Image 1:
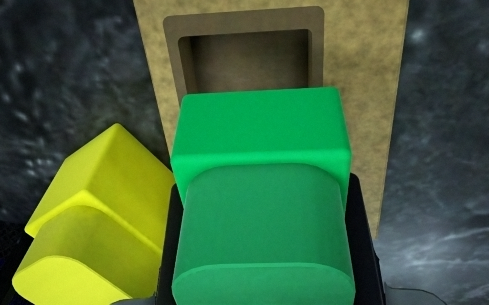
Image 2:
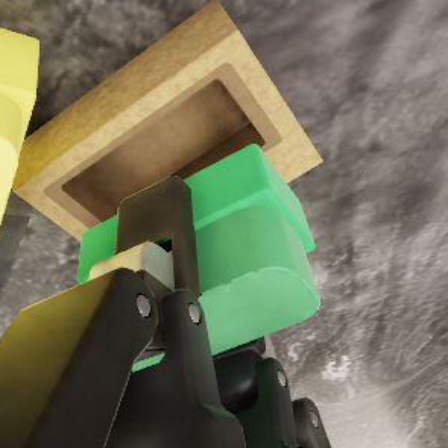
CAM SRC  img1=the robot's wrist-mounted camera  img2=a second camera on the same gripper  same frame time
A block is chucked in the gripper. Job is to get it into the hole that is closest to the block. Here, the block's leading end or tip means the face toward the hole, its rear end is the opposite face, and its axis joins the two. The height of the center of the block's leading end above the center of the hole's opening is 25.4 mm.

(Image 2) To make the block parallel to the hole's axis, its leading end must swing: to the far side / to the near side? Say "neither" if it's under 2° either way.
far side
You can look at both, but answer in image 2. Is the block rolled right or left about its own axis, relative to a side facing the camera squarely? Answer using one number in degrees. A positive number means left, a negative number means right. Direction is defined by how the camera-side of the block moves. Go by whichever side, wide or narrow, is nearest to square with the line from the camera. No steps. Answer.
28
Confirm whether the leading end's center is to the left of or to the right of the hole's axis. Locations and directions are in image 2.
right
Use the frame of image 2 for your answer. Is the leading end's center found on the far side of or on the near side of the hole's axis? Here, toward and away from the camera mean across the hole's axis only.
far side
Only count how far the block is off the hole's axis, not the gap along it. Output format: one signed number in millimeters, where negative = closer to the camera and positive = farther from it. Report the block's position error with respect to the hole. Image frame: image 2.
3
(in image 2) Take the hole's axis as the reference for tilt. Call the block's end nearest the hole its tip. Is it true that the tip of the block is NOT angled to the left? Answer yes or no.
yes
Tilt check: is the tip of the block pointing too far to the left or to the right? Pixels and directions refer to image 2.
right
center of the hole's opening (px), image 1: (253, 139)
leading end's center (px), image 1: (267, 192)
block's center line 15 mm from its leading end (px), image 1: (267, 243)
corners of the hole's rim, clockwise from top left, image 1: (176, 36), (312, 28), (311, 216), (210, 219)
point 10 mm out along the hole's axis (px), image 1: (252, 160)
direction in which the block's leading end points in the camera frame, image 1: [0.03, -0.71, 0.71]
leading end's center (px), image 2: (189, 218)
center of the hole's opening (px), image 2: (164, 165)
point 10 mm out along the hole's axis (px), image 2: (169, 183)
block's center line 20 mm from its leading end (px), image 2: (196, 270)
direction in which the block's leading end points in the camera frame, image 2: [-0.08, -0.68, 0.73]
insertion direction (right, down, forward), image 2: [-0.18, -0.61, 0.77]
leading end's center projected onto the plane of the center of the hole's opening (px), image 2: (175, 170)
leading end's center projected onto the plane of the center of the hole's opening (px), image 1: (267, 133)
